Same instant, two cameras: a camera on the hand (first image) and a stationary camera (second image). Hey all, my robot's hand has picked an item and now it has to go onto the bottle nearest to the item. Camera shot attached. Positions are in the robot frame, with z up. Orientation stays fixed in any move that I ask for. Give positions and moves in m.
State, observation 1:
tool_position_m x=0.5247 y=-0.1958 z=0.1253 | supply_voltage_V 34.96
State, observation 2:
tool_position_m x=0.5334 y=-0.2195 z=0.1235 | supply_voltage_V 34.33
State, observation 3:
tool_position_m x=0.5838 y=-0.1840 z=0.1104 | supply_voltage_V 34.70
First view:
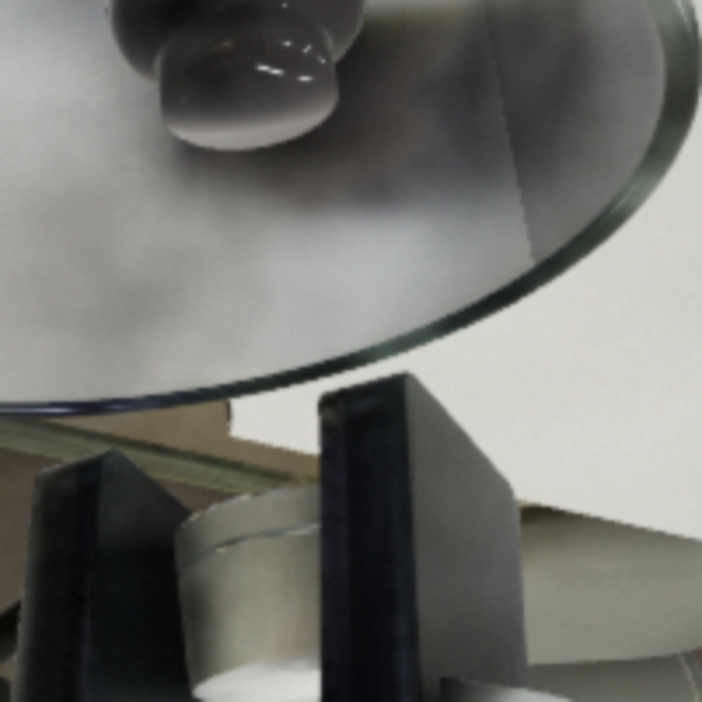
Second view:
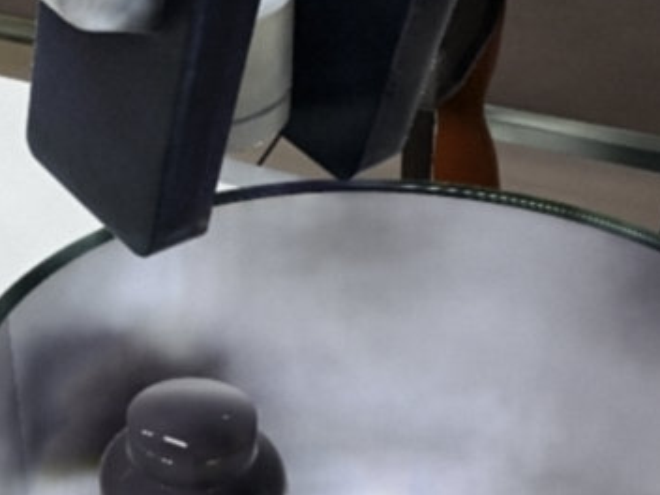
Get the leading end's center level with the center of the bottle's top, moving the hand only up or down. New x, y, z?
x=0.5838 y=-0.1840 z=0.0714
